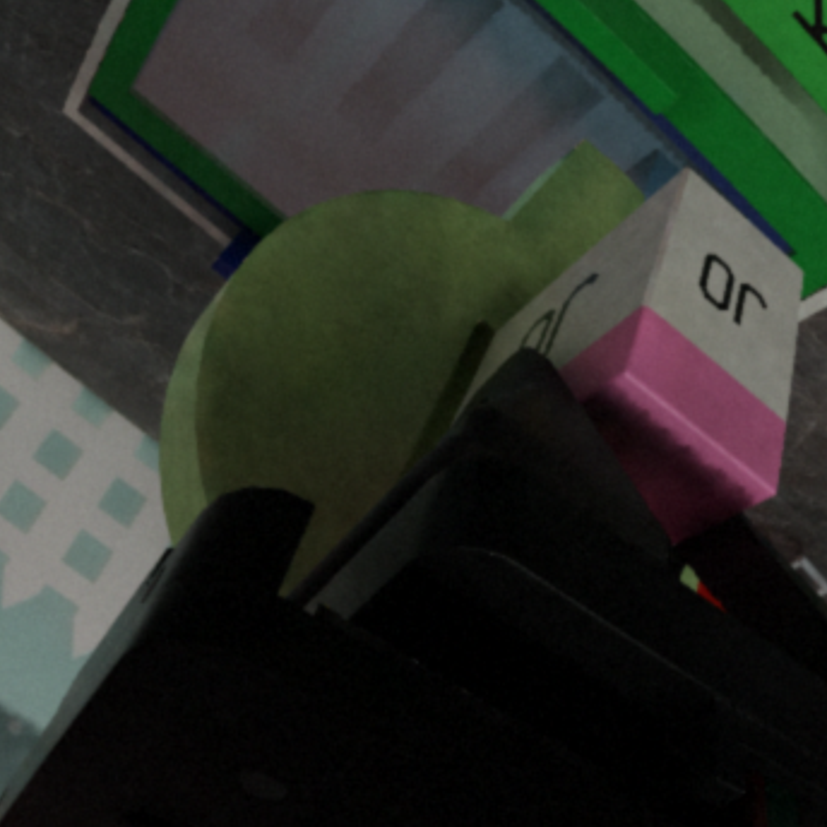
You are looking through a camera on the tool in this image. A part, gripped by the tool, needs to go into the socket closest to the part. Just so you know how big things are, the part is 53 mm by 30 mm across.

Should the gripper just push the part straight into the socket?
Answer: No. Swing the part's back end 4 deg down in the image, pivoting on its leading end. Shift the part 3.5 mm up in the image. Then slide it straight in.
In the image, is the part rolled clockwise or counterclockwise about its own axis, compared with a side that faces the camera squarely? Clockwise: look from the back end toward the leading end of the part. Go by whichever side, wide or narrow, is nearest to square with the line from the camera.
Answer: counterclockwise
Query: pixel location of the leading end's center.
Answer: [513, 463]
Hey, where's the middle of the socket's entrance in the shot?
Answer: [493, 454]
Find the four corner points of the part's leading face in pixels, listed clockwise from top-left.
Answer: [495, 331], [601, 412], [534, 613], [402, 527]
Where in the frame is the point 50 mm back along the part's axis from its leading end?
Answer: [687, 343]
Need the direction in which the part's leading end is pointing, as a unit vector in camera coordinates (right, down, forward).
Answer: [-0.58, 0.44, 0.69]
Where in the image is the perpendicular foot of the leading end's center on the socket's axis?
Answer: [504, 448]
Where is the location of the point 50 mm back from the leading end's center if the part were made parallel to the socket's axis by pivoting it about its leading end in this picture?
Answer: [702, 362]
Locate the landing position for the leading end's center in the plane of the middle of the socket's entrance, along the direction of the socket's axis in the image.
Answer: [501, 469]
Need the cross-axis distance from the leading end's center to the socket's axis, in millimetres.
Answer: 3.5 mm
